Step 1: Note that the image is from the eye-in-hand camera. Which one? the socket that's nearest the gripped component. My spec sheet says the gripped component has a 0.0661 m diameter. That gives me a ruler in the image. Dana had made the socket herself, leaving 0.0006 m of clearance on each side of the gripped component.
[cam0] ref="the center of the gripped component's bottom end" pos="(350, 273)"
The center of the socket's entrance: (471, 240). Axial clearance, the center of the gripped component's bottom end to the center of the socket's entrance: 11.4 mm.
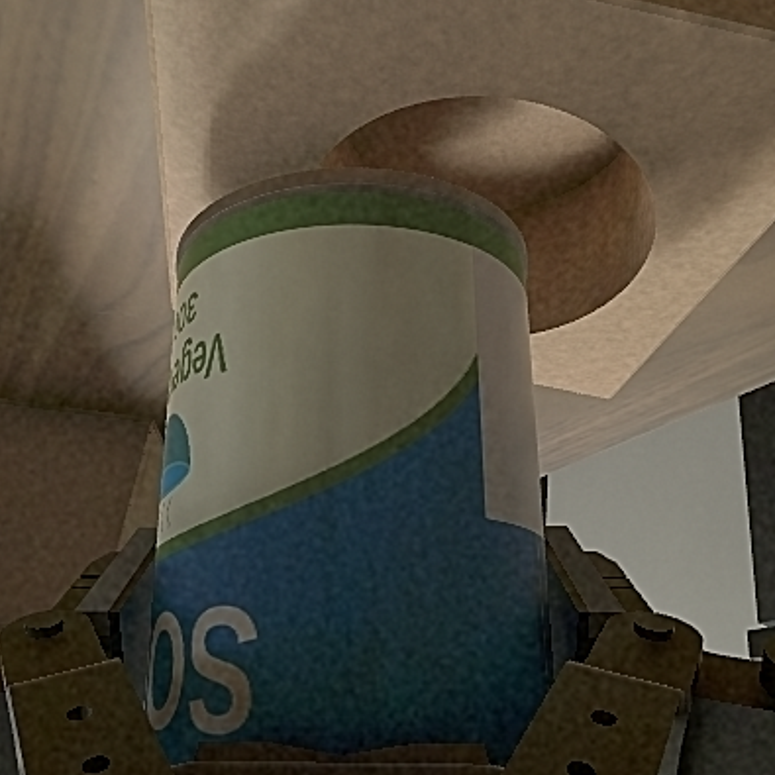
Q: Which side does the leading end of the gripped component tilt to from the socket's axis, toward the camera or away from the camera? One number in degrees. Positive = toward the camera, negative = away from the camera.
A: 9
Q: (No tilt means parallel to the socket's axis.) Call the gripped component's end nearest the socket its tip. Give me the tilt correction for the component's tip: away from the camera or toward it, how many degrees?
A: Away from the camera, 9°
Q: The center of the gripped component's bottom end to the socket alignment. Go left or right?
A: Right
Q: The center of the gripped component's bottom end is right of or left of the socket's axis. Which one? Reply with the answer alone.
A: Left
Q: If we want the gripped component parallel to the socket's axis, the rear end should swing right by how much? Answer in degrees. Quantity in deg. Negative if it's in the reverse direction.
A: -8
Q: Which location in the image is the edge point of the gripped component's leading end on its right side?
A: (523, 273)
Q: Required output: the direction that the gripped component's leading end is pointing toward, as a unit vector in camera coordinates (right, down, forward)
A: [0.01, -0.95, 0.31]
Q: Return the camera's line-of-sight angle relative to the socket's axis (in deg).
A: 48 degrees
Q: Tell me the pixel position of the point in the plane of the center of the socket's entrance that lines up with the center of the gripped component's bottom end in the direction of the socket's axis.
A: (359, 228)
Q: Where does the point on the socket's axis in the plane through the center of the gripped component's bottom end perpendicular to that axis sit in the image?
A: (466, 286)
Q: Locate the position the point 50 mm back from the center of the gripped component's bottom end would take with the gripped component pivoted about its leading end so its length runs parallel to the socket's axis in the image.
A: (305, 513)
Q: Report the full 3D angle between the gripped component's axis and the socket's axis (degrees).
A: 13 degrees
